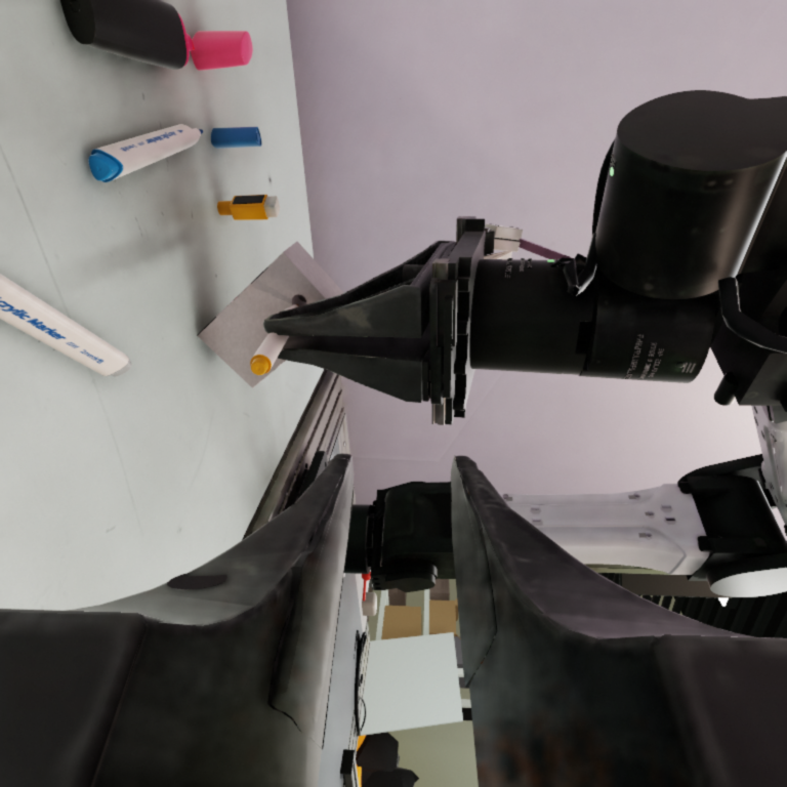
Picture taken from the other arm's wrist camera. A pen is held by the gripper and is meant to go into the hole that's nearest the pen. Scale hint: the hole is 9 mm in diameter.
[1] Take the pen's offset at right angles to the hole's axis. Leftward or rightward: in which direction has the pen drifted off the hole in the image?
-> Leftward
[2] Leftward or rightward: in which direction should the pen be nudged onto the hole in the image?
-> Rightward
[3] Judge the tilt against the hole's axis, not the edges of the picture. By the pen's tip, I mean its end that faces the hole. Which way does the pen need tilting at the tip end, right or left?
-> Right
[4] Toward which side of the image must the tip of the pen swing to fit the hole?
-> Right
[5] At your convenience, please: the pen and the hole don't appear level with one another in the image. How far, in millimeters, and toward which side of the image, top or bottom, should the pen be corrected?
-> Toward the top, 2 mm
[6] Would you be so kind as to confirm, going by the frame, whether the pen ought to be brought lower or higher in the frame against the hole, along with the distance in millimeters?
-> Higher, 2 mm
